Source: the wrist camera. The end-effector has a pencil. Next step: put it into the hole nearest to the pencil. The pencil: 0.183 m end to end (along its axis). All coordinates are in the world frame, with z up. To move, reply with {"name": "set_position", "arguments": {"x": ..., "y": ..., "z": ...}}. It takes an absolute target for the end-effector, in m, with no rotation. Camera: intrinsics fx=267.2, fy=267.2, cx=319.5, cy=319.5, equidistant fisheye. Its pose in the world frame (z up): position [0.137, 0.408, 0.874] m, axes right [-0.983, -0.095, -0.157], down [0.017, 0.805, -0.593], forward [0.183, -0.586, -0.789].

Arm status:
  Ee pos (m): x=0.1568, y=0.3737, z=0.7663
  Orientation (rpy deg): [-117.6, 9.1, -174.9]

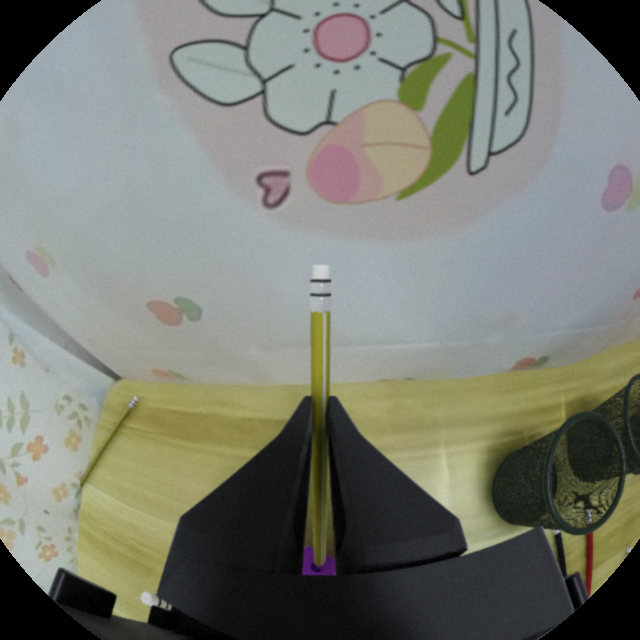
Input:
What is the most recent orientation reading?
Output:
[-117.6, 9.1, -174.9]
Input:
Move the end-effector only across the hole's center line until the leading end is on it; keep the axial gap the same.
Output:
{"name": "set_position", "arguments": {"x": 0.1602, "y": 0.3747, "z": 0.7668}}
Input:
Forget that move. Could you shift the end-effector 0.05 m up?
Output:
{"name": "set_position", "arguments": {"x": 0.1568, "y": 0.3737, "z": 0.8163}}
